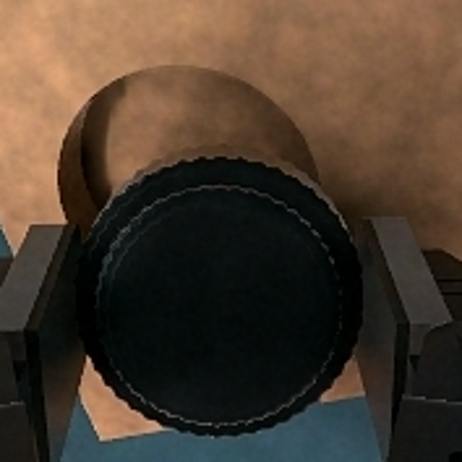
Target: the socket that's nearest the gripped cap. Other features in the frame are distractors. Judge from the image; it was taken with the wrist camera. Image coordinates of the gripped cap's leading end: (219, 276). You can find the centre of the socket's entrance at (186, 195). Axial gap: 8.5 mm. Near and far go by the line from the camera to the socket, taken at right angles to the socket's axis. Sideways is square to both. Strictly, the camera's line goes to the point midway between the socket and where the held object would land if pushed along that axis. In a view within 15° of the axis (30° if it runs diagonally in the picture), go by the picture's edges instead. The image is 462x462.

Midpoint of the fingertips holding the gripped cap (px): (219, 295)
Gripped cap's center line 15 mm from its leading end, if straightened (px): (200, 326)
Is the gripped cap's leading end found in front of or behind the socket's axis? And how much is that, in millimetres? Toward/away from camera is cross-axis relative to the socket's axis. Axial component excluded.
6 mm behind
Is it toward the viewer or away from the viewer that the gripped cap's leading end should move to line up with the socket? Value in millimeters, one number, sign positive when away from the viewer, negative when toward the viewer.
-6
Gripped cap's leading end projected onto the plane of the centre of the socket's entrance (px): (229, 251)
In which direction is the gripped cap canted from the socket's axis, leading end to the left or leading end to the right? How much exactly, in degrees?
4 degrees left
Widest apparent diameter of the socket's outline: 270 px
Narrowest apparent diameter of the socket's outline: 239 px
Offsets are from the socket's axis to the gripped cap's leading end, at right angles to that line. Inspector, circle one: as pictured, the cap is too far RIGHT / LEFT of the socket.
Right
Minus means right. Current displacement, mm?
-10 mm
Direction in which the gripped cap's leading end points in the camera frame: [0.01, -0.24, 0.97]
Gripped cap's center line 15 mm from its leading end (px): (219, 302)
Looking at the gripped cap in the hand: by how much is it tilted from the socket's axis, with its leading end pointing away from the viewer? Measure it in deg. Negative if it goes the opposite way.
18
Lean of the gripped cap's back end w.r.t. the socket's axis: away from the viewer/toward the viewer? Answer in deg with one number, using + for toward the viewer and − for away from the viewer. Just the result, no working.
18
